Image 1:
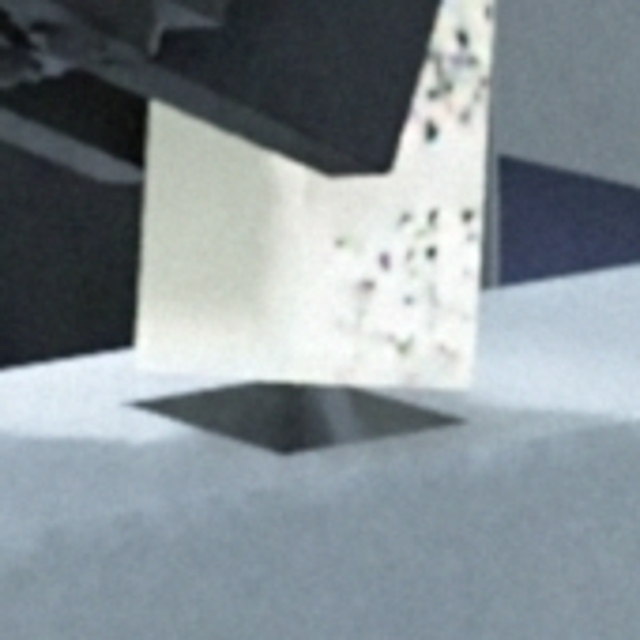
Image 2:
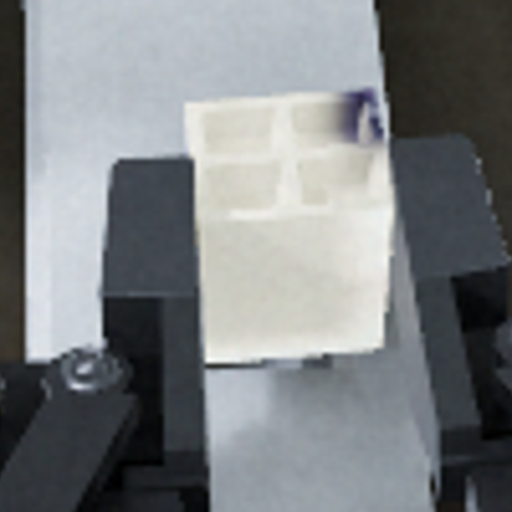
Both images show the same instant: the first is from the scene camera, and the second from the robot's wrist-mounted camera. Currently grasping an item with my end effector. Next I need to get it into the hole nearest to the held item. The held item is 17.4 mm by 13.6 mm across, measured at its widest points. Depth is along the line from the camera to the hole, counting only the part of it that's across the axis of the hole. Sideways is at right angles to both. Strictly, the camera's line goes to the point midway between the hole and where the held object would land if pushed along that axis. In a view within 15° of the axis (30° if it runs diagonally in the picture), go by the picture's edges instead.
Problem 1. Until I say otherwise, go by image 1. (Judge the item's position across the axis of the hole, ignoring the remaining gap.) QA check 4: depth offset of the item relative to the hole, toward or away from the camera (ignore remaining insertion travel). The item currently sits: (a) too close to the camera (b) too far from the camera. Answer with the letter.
a
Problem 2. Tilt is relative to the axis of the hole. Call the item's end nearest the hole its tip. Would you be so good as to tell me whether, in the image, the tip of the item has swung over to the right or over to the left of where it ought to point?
It has swung 4.1° over to the left.
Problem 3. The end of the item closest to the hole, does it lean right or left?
It leans left.
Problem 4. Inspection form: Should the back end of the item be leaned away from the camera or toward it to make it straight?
The back end should be leaned 12.3° toward the camera.
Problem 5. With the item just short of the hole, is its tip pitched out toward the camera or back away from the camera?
Out toward the camera
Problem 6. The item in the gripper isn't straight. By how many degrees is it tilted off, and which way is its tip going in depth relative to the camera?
12.3°, tip toward the camera
